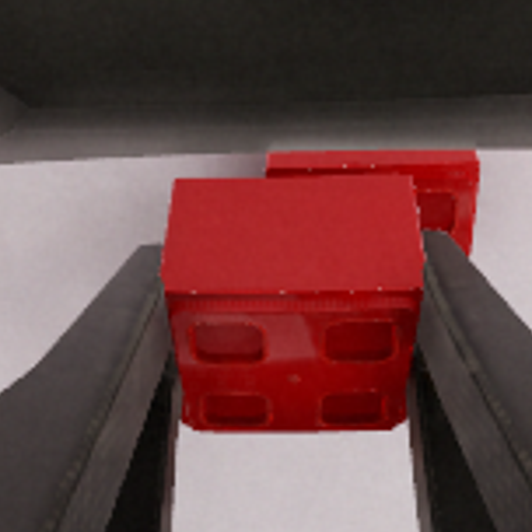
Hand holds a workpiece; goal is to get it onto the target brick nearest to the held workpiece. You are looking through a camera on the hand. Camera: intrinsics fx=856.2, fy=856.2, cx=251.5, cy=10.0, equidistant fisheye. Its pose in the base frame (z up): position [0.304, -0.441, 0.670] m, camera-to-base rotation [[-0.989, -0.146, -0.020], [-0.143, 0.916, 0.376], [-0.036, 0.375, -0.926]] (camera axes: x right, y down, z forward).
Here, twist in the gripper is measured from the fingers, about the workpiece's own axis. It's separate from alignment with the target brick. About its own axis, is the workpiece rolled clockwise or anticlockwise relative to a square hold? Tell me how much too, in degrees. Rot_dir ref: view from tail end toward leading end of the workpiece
0°
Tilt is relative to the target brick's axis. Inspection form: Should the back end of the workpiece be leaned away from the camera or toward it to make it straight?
The back end should be leaned 10° toward the camera.
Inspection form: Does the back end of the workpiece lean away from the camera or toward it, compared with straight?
The back end leans 10° away from the camera.
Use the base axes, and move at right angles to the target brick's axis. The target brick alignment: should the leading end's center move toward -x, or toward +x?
-x
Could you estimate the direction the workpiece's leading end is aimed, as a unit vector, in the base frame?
[0.03, -0.18, -0.98]
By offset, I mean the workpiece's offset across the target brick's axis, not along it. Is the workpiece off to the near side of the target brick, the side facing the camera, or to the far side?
near
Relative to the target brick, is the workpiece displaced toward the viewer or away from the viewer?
Toward the viewer
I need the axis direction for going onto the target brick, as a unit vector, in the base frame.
[0.00, 0.00, -1.00]
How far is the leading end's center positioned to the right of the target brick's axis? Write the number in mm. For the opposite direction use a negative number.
-11.3
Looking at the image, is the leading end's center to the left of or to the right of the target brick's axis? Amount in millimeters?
left, 11.3 mm
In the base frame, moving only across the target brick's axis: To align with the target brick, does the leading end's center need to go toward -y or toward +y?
+y
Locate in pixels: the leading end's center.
(293, 255)
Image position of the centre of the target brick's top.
(372, 259)
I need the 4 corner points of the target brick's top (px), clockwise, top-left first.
(274, 182), (475, 176), (457, 323), (278, 330)
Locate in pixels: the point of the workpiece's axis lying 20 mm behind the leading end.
(293, 373)
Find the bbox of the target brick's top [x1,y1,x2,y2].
[274, 176, 475, 330]
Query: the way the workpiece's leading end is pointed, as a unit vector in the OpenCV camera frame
[0.03, -0.53, 0.84]
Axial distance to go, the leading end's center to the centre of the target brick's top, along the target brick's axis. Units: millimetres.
5.3 mm
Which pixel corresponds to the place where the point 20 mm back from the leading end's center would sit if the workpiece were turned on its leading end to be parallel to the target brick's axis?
(293, 355)
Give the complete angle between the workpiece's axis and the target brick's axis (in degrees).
10°
